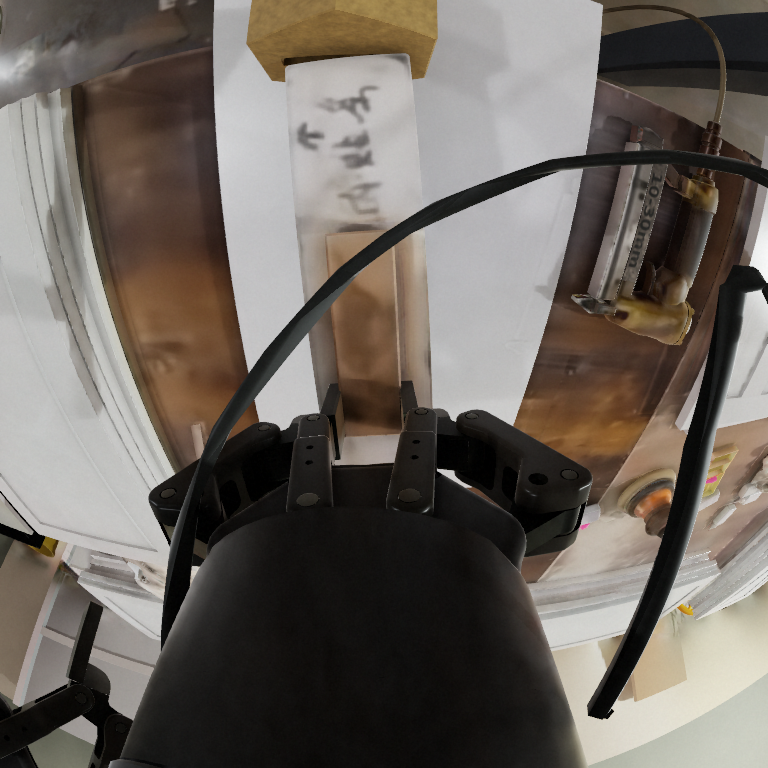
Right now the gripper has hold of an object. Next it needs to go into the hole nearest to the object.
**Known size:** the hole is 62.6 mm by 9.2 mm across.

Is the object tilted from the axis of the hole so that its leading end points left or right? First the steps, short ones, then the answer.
Leading end at (347, 58)
50 mm back along its center line: (353, 151)
If it were straight, that would be at (343, 151)
The difference has a component of 9.0 px right
At about 2.18 px/mm, that's 9.0 / 2.18 = 4.1 mm
Its tail end leans asin(4.1 / 50) = 5° that way, so its leading end points left
So: Left

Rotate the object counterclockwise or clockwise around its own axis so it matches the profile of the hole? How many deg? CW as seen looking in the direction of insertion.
1 degree clockwise

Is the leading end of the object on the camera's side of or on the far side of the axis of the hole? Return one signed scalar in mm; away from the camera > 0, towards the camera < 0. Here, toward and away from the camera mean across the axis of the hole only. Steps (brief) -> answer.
Leading end at (347, 58), hole at (343, 58)
Gap along the axis ≈ 4.7 mm
Pushed straight in, it lands at (347, 51)
Its miss has a component of 7.3 px towards the camera
Scale that way ≈ 0.85 px/mm
Offset = 7.3 / 0.85 = 8.6 mm
So: -8.6

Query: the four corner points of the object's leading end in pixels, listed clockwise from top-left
(285, 64), (408, 53), (408, 57), (287, 69)

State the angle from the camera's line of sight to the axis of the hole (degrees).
63

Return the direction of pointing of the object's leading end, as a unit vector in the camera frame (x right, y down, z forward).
[-0.06, -0.93, -0.36]

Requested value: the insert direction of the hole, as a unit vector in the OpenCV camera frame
[0.02, -0.93, -0.36]

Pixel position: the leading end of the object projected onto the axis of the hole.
(343, 65)
